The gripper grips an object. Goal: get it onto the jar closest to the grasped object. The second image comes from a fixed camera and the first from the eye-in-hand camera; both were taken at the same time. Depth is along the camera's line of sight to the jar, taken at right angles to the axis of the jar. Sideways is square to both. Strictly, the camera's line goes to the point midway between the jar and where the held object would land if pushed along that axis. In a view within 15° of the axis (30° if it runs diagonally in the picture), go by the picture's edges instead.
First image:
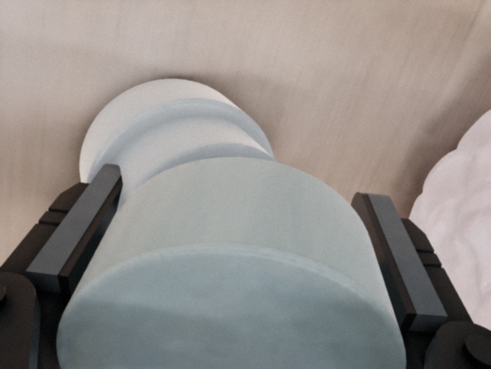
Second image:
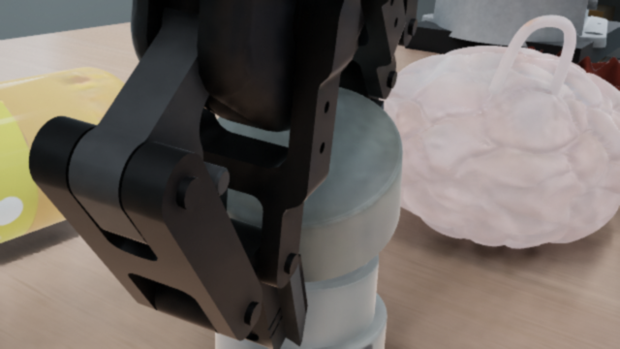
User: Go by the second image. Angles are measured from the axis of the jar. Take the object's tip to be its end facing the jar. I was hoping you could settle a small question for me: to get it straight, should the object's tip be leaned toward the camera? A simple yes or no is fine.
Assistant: Yes
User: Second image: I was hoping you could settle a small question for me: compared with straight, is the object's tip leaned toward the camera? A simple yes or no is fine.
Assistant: No
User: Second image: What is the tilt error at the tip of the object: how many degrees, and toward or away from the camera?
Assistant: 26° away from the camera
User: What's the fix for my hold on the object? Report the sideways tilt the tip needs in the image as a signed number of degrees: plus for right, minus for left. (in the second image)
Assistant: -5°
